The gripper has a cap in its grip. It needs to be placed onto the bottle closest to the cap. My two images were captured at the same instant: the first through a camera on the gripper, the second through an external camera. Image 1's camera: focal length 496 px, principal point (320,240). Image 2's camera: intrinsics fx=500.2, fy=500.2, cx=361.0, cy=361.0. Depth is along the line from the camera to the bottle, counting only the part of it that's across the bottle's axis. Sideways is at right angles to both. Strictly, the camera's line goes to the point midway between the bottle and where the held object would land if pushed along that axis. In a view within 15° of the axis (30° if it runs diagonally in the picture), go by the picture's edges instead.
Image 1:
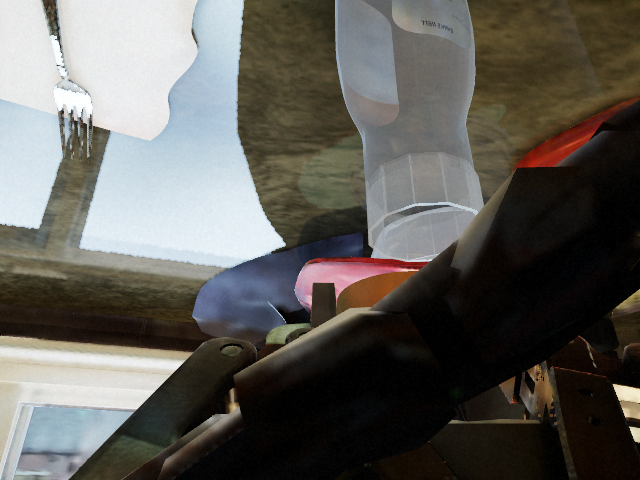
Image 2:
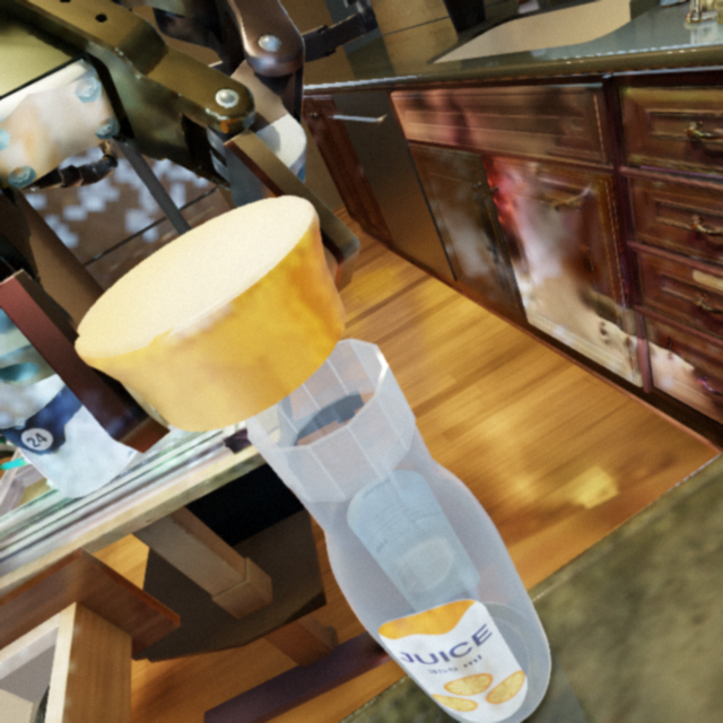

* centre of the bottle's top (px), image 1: (426,234)
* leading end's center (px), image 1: (404,300)
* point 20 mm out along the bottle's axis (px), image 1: (432,287)
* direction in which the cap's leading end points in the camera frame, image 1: [0.01, -0.87, 0.50]
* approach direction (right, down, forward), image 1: [0.00, -0.87, 0.50]
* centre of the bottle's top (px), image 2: (314,389)
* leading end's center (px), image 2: (253,354)
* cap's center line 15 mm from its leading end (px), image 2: (215,300)
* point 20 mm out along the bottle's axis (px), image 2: (275,331)
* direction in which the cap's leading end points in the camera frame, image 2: [0.41, 0.73, 0.55]
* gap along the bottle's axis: 2.21 cm
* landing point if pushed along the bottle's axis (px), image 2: (300,420)
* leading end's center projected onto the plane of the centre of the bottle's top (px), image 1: (399,243)
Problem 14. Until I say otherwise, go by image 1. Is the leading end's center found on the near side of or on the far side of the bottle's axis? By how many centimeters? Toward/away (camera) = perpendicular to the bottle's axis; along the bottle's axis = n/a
0.43 cm to the far side
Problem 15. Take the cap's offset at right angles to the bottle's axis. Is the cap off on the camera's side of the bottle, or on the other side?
the other side
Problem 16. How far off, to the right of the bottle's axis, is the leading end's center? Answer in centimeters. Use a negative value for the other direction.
-0.97
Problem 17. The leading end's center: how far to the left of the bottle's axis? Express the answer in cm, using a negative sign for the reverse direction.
0.97
